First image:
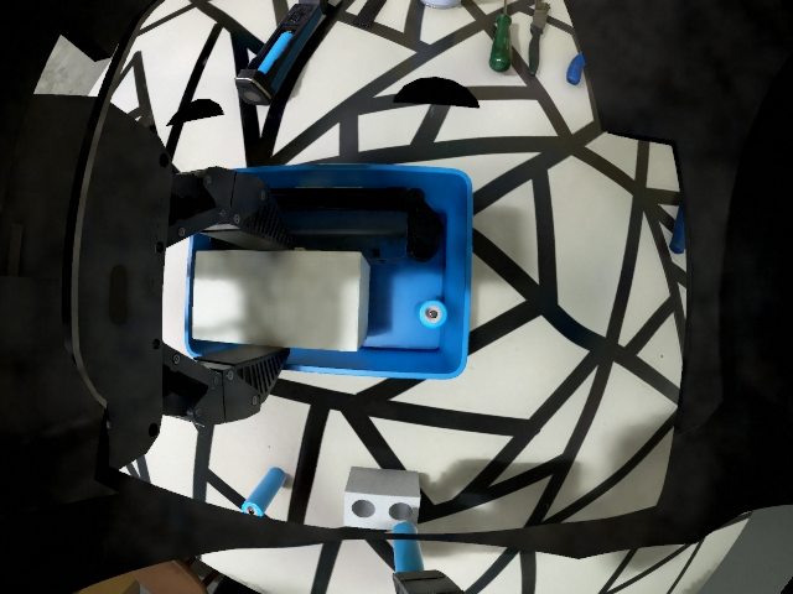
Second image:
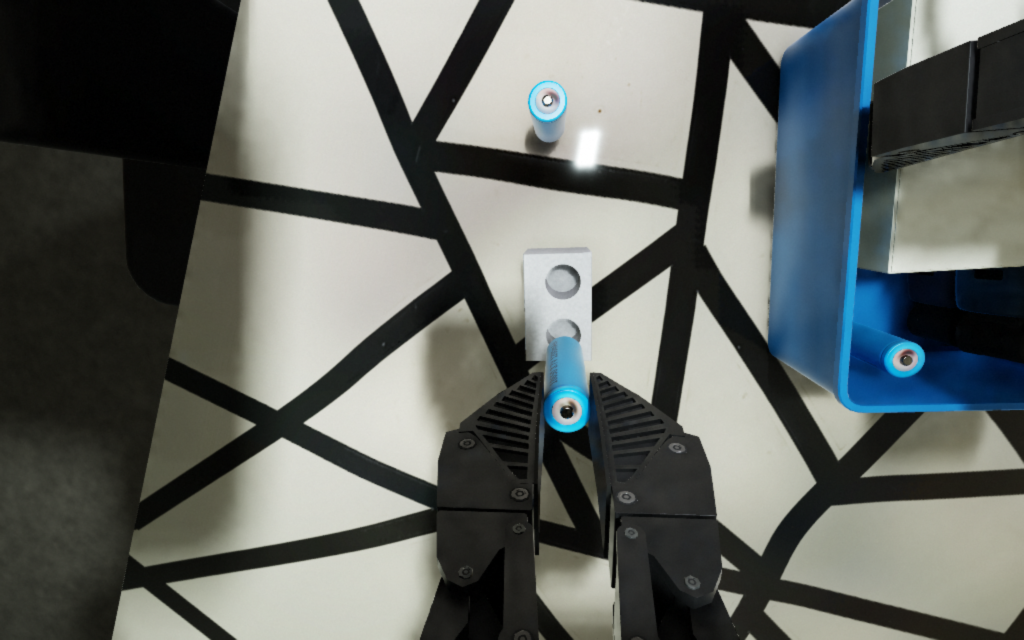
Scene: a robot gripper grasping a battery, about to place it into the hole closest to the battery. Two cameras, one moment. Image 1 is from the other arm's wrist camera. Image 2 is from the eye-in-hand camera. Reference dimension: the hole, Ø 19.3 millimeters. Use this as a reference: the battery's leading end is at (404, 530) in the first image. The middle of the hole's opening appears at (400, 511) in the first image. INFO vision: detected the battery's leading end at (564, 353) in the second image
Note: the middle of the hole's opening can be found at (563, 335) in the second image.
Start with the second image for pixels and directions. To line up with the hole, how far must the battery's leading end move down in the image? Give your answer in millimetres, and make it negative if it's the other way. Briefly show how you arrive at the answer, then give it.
Leading end at (564, 353), hole at (563, 335)
Gap along the axis ≈ 25.8 mm
Pushed straight in, it lands at (563, 340)
Its miss has a component of 4.8 px down in the image
Scale that way ≈ 1.73 px/mm
Offset = 4.8 / 1.73 = 2.8 mm
So: -2.8
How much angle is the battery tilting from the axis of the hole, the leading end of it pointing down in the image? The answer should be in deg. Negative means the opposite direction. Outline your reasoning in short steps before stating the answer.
Leading end at (564, 353)
50 mm back along its center line: (566, 393)
If it were straight, that would be at (566, 386)
The difference has a component of 7.0 px down in the image
At about 2.32 px/mm, that's 7.0 / 2.32 = 3.0 mm
Its back end leans asin(3.0 / 50) = 3° that way, so its leading end points up in the image
So: -3
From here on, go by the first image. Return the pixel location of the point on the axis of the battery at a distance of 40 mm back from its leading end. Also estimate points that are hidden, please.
(409, 566)
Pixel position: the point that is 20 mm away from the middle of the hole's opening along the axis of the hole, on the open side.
(400, 526)
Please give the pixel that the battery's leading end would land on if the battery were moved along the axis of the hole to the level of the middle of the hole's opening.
(403, 511)
